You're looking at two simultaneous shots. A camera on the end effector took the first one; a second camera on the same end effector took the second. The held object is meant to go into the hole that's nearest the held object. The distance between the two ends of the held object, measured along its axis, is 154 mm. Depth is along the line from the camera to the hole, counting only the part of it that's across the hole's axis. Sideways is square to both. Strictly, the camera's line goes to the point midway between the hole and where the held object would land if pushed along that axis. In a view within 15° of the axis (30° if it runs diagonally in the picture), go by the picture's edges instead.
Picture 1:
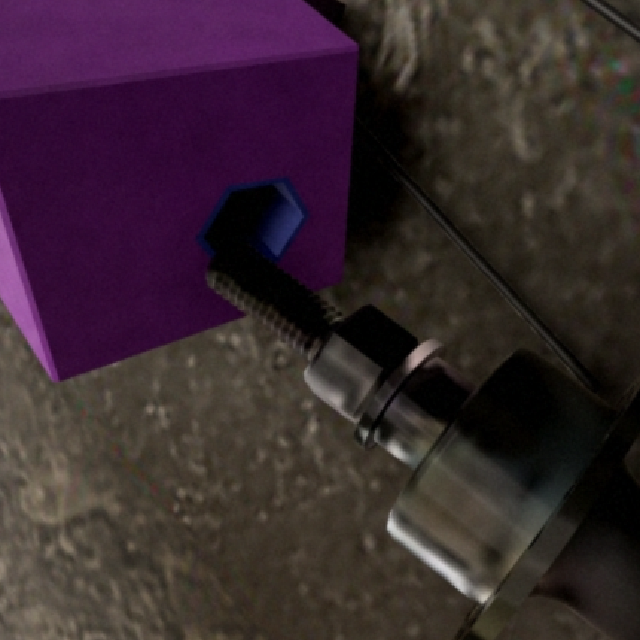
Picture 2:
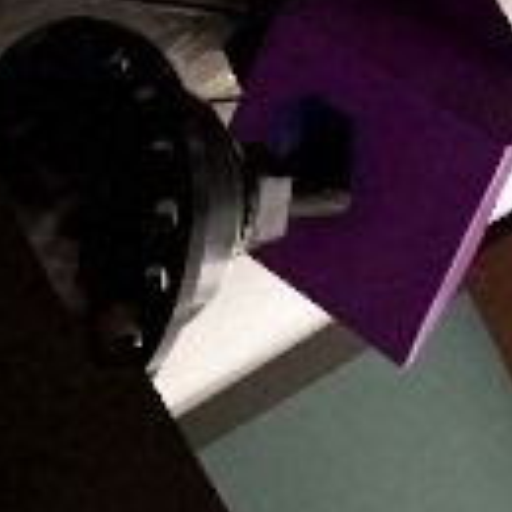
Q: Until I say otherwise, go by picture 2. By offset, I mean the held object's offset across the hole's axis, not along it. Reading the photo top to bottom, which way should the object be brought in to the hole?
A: Toward the top

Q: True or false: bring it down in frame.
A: False

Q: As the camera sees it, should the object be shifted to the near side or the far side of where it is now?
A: the far side

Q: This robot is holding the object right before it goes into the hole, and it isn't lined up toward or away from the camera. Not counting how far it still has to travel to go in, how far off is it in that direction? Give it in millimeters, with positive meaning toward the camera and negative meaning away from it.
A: +2 mm

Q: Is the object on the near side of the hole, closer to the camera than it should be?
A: Yes

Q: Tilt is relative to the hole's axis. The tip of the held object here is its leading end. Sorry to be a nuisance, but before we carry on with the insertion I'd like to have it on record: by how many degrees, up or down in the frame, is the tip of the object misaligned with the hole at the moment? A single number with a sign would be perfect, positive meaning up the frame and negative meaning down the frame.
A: -20°

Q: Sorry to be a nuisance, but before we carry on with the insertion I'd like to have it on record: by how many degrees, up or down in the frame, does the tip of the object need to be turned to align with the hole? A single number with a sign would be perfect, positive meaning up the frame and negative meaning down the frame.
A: +20°
